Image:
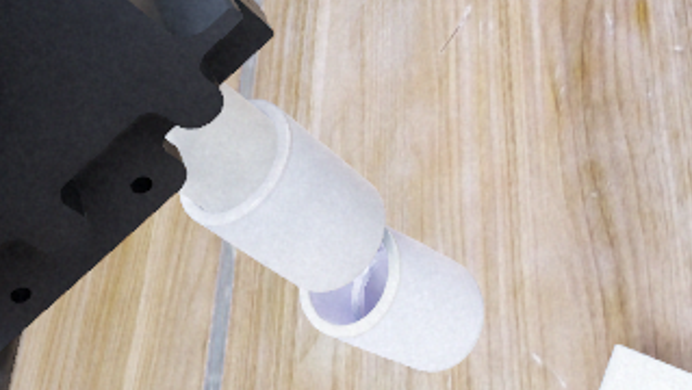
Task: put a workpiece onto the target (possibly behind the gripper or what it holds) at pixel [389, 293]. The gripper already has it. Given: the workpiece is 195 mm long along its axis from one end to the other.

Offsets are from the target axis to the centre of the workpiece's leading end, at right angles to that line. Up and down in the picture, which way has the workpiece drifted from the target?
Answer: Up

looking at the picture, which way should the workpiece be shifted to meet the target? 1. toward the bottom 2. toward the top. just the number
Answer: 1

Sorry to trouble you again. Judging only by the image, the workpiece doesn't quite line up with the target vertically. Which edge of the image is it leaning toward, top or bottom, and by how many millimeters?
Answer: Top, 8.4 mm

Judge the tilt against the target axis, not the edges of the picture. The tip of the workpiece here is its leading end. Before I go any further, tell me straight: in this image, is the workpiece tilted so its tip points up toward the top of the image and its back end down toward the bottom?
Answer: No

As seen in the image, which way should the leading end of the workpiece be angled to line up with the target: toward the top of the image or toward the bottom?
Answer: top

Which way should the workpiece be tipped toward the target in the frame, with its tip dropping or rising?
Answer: rising

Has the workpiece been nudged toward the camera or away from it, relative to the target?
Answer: Away from it

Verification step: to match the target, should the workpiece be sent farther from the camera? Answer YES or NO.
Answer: NO

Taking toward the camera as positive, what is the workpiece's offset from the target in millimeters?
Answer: -1.7 mm
